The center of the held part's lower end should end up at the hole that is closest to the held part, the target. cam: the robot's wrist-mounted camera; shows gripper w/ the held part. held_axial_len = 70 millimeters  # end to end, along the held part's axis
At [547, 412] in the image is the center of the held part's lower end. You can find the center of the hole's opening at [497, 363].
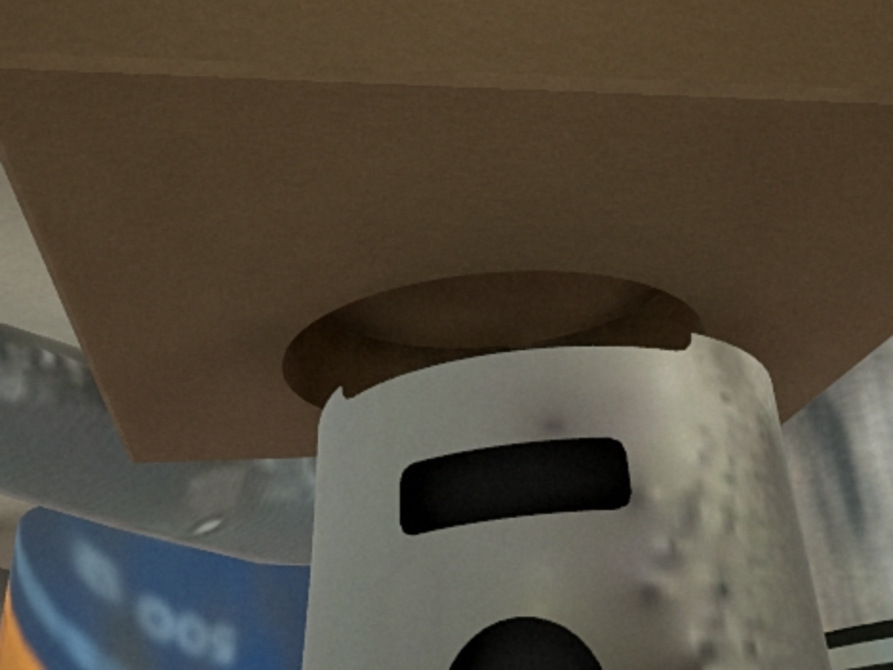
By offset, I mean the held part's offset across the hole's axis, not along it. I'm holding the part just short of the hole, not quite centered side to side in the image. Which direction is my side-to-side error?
Rightward.

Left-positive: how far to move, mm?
5.9 mm

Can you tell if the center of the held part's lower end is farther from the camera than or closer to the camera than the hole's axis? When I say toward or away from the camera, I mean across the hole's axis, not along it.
closer

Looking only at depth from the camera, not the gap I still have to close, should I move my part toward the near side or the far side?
Toward the far side.

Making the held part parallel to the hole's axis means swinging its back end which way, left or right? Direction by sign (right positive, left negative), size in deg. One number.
+1

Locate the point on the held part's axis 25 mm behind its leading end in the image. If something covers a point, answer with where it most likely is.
[562, 633]

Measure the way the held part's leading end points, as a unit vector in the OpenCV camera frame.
[-0.06, -0.84, 0.54]

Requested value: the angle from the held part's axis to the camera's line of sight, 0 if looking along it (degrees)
72°

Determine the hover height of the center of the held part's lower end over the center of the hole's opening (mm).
9.5 mm

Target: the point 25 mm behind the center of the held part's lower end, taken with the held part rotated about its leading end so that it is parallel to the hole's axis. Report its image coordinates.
[568, 633]

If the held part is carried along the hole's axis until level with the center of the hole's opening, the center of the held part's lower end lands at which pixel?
[540, 339]
